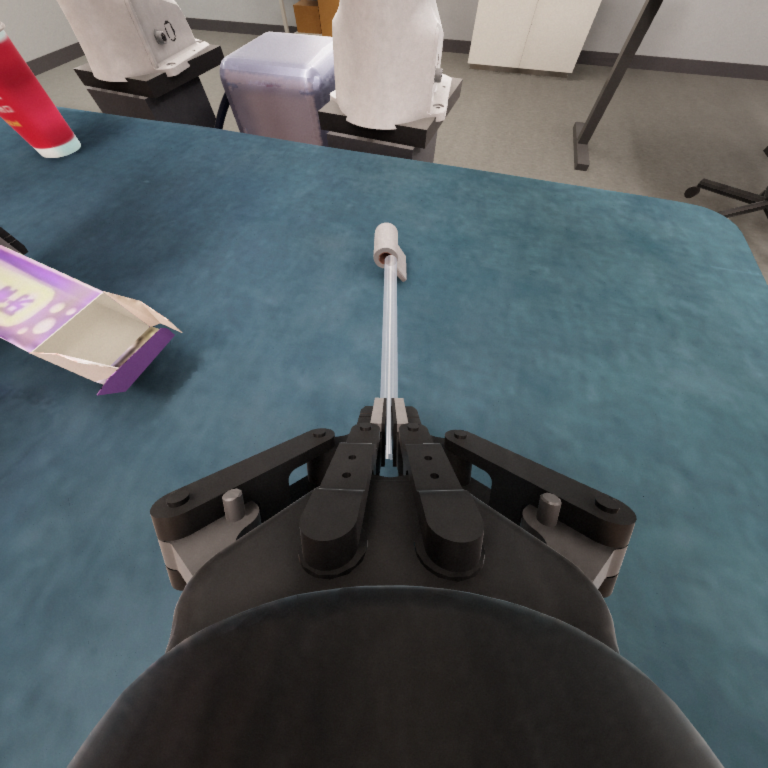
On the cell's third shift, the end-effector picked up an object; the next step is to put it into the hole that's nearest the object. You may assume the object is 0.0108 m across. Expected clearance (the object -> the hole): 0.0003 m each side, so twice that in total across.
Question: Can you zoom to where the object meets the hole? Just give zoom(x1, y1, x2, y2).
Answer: zoom(330, 220, 430, 320)
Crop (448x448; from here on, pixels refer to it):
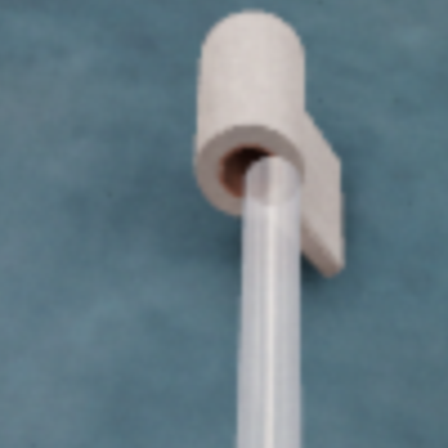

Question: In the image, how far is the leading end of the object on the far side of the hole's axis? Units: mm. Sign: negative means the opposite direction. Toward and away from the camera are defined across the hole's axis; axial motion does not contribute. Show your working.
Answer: Leading end at [272, 182], hole at [249, 172]
Gap along the axis ≈ 2.3 mm
Pushed straight in, it lands at [272, 174]
Its miss has a component of 1.2 px away from the camera
Scale that way ≈ 4.28 px/mm
Offset = 1.2 / 4.28 = 0.3 mm
So: +0.3

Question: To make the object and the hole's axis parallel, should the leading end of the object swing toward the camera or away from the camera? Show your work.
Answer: If it were straight, the object would be seen about 38° from end-on
It's seen about 33° from end-on
Its back end leans 38 - 33 = 5° toward the camera, so its leading end points away from the camera
So: toward

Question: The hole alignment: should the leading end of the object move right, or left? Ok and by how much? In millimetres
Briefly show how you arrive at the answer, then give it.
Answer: Leading end at [272, 182], hole at [249, 172]
Gap along the axis ≈ 2.3 mm
Pushed straight in, it lands at [272, 174]
Its miss has a component of 22.5 px right
Scale that way ≈ 4.94 px/mm
Offset = 22.5 / 4.94 = 4.6 mm
So: 4.6 mm left

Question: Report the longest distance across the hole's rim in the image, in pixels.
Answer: 57

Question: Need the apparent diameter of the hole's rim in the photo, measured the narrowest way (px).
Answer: 49

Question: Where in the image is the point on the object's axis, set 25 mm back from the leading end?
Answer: [271, 259]

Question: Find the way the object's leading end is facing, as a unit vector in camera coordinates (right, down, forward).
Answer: [0.02, -0.84, 0.55]

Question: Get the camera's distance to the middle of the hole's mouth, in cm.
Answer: 27.4 cm

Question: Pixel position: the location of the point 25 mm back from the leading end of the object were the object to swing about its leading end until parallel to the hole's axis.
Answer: [270, 270]
